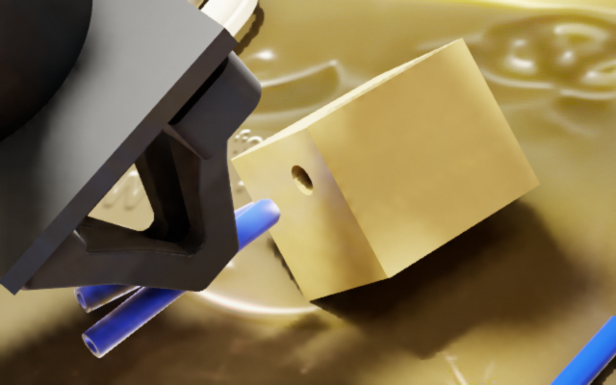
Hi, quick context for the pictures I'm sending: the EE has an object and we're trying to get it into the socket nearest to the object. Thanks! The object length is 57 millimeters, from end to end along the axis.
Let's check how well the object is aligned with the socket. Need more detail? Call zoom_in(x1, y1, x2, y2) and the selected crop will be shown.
zoom_in(250, 140, 360, 250)
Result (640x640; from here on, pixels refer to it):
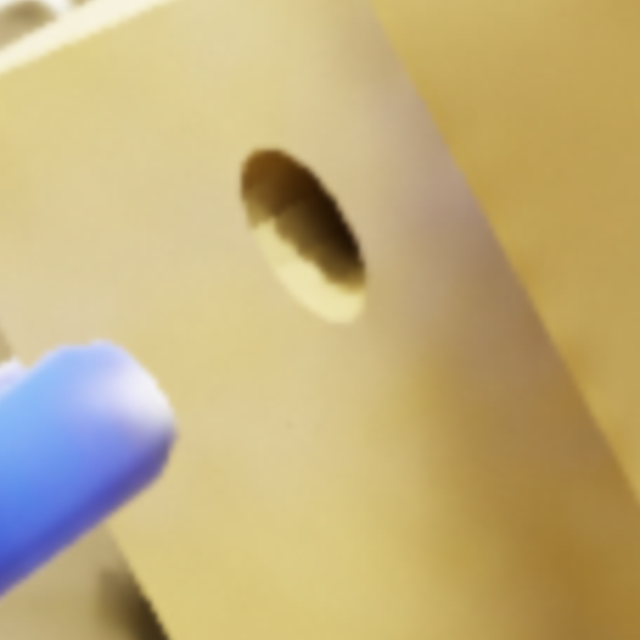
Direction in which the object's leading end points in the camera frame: [0.74, -0.57, 0.36]
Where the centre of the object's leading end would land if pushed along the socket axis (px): (312, 290)
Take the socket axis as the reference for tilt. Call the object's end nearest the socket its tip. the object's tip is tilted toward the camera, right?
yes
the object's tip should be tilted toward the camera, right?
no
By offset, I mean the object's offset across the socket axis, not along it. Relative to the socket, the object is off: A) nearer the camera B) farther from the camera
B
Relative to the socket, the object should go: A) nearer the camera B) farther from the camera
A
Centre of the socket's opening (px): (303, 234)
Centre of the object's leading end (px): (141, 389)
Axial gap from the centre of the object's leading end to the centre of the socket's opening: 9.2 mm
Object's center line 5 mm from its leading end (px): (50, 458)
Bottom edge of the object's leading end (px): (188, 452)
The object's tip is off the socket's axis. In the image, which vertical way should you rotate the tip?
Down
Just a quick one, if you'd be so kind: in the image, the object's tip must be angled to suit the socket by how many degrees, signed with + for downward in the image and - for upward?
+6°
